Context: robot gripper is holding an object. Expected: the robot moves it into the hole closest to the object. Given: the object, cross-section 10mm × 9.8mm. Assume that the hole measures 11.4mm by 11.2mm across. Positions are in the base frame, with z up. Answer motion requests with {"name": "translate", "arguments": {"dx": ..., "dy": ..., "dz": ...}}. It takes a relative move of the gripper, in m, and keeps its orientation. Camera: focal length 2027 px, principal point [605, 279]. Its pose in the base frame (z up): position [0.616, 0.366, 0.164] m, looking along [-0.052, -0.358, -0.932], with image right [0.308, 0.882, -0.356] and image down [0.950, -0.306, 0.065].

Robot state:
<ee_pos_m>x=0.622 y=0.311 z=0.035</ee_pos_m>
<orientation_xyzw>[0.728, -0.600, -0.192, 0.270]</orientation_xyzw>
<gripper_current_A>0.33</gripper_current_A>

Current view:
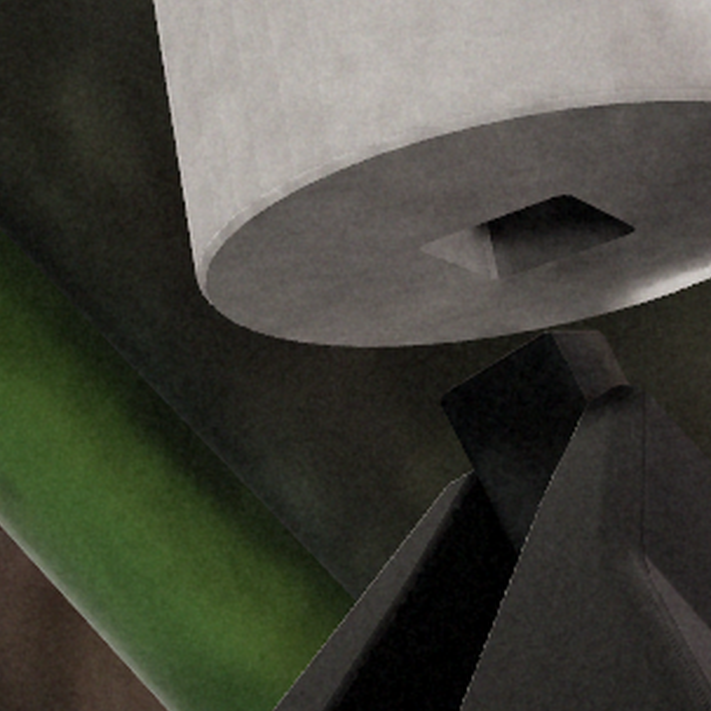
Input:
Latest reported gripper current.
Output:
0.33 A
